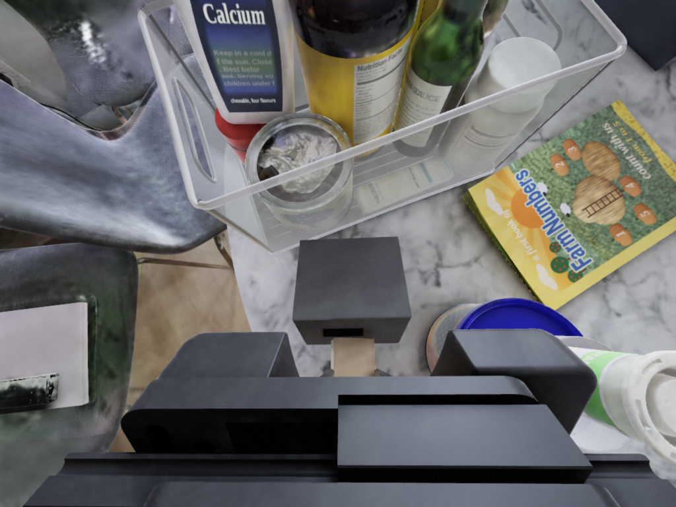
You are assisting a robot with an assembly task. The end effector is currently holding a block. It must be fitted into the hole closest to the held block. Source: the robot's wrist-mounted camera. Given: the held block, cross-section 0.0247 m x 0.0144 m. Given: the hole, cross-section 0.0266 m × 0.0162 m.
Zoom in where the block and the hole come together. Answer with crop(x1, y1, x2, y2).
crop(290, 300, 400, 410)
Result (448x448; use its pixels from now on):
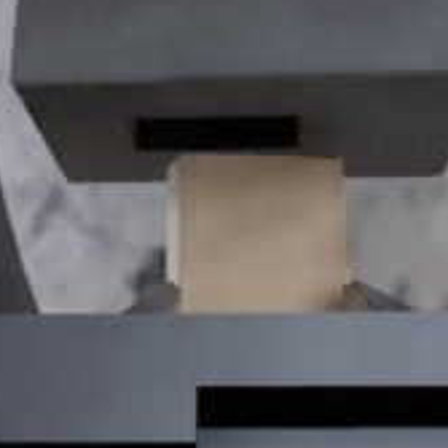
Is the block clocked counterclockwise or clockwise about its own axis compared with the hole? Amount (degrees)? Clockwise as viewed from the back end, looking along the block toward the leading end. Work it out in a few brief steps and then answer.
Across its leading end, its midline runs from (172, 160) to (330, 163)
Matched to the hole, that would run from (172, 162) to (333, 160)
So it's rolled about 12° clockwise
Final answer: Clockwise, 12°
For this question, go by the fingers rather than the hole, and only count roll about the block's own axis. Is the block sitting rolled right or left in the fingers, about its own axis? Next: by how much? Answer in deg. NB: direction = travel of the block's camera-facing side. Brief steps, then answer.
Across its leading end, its midline runs from (172, 160) to (330, 163)
Square in the fingers, that would run from (172, 162) to (333, 160)
So it's rolled about 10° right
Final answer: Right, 10°
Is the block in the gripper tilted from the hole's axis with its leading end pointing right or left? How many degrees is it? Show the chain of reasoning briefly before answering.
Leading end at (252, 161)
10 mm back along its center line: (254, 231)
If it were straight, that would be at (254, 230)
The difference has a component of 0.2 px left
At about 6.72 px/mm, that's 0.2 / 6.72 = 0.0 mm
Its back end leans asin(0.0 / 10) = 0° that way
Final answer: 0°
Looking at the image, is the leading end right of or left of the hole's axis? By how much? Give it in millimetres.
Right, 5.8 mm
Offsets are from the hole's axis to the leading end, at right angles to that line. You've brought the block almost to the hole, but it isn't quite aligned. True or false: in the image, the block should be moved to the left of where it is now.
True
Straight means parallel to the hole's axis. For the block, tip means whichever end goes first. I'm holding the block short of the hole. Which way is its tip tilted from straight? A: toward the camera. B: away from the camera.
A
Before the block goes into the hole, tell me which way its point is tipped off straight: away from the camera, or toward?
Toward
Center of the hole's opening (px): (214, 134)
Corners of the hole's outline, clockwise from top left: (123, 119), (301, 115), (298, 148), (135, 151)
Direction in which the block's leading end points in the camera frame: [-0.01, -0.90, 0.44]
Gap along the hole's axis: 4.2 mm
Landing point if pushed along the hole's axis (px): (251, 134)
